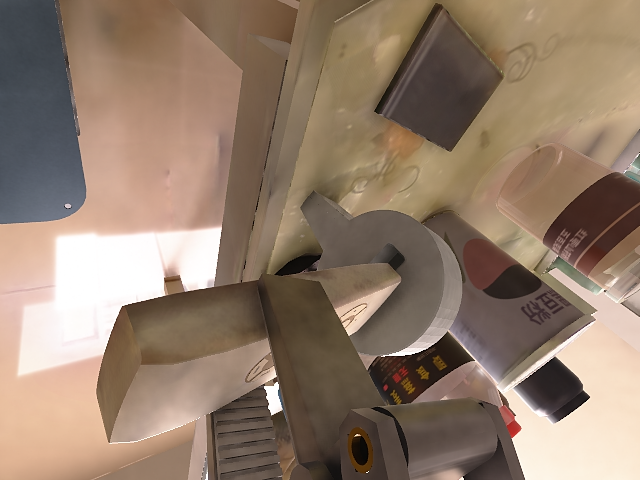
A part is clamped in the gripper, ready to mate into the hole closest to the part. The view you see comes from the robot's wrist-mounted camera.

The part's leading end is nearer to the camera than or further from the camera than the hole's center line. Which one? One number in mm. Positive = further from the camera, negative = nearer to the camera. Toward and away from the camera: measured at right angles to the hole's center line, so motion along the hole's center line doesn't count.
-8.3
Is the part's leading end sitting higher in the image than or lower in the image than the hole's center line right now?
lower
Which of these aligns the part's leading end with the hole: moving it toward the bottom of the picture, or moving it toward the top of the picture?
up
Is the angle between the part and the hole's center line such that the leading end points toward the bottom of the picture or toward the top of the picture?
up
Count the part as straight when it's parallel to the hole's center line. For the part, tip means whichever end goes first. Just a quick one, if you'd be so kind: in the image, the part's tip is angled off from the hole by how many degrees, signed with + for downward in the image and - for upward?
-17°
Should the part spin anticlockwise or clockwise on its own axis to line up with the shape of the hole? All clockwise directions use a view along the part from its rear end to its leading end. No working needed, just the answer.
anticlockwise
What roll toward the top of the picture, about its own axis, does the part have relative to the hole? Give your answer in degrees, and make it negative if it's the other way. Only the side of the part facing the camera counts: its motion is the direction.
-2
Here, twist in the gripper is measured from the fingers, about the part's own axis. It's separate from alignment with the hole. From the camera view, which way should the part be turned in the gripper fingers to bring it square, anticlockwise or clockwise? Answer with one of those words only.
anticlockwise
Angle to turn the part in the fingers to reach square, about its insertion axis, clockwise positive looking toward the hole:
-2°
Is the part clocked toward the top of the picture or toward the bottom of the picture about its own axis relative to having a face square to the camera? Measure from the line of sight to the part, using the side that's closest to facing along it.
up
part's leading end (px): (372, 298)
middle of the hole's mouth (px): (370, 278)
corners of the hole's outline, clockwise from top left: (389, 241), (406, 259), (351, 316), (338, 296)
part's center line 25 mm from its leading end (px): (346, 307)
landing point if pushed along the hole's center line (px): (377, 299)
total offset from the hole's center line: 13.6 mm
